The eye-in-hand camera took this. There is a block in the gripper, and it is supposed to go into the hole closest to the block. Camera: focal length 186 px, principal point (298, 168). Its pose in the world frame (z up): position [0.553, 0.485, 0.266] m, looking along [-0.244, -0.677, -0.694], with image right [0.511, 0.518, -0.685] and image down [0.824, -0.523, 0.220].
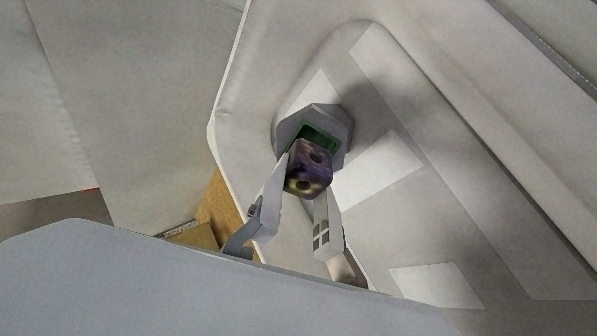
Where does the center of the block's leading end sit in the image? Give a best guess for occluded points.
(306, 156)

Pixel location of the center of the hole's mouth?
(310, 149)

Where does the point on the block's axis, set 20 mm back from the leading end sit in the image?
(304, 172)

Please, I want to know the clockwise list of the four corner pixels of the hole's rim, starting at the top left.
(304, 123), (337, 143), (316, 173), (284, 155)

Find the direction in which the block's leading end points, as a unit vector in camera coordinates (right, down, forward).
[0.09, -0.71, 0.70]

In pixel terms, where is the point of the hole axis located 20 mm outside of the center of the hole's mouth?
(310, 157)

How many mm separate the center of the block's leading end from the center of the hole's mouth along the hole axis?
Hard to tell at this size: about 4 to 24 mm. A closer look would help.

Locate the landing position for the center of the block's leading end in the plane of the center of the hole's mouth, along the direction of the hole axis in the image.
(306, 149)

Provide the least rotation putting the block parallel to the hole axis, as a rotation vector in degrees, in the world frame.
[-12, -8, 13]

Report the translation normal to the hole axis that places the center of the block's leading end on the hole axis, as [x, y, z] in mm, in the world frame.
[2.4, 2.1, -2.8]

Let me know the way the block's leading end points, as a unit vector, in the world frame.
[-0.71, -0.05, -0.70]

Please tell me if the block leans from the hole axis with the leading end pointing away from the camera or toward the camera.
Toward

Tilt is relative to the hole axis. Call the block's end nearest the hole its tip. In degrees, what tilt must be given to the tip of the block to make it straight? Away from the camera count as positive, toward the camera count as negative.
+19.1°

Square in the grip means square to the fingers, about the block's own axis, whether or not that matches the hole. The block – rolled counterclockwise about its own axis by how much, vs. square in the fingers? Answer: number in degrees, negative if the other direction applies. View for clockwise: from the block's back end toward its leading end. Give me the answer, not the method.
0.8

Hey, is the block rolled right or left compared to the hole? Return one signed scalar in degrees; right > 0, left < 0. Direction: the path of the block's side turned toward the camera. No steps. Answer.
-0.9

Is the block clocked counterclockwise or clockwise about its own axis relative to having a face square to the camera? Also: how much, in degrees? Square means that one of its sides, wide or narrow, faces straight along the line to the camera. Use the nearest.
Clockwise, 26.6°

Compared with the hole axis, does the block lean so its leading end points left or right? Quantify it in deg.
Right, 3.5°

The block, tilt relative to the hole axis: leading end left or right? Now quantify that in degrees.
Right, 3.5°

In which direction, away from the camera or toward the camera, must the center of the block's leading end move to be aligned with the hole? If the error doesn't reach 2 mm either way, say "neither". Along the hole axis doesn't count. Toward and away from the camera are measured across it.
neither
